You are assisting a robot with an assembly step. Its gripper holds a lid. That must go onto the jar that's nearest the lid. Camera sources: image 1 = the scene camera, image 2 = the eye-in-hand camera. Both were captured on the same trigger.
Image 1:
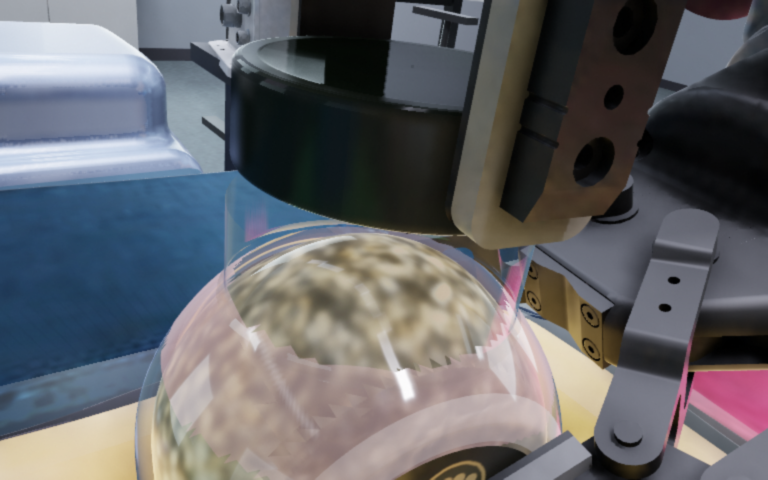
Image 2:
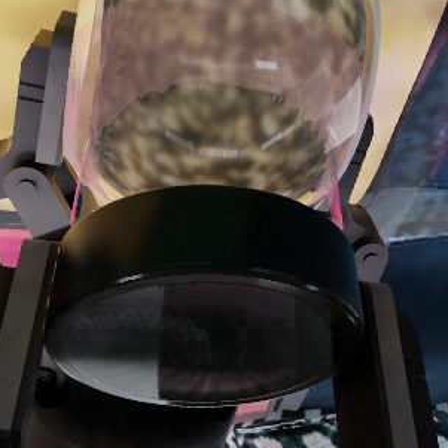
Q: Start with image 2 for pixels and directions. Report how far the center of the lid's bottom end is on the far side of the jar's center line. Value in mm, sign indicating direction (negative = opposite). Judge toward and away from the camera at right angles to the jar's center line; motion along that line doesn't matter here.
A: 3.3

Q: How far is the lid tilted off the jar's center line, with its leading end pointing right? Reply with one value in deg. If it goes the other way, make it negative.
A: -1

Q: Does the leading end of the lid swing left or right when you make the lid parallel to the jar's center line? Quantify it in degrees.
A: right, 1°

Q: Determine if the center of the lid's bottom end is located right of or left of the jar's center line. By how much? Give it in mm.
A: right, 0.3 mm

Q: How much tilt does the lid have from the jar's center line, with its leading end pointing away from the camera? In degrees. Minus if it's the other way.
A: 1
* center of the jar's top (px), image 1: (378, 249)
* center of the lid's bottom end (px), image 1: (402, 162)
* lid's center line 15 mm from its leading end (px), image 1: (413, 84)
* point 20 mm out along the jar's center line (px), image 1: (392, 155)
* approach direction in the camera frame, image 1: [-0.13, 0.89, 0.44]
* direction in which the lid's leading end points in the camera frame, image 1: [-0.12, 0.89, 0.44]
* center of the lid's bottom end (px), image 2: (209, 274)
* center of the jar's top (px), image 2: (210, 199)
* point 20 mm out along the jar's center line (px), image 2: (207, 273)
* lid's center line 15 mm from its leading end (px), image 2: (207, 337)
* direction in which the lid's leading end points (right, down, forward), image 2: [-0.05, -0.78, 0.63]
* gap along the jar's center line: 18.2 mm
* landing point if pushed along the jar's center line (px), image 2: (211, 207)
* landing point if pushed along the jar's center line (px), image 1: (390, 245)
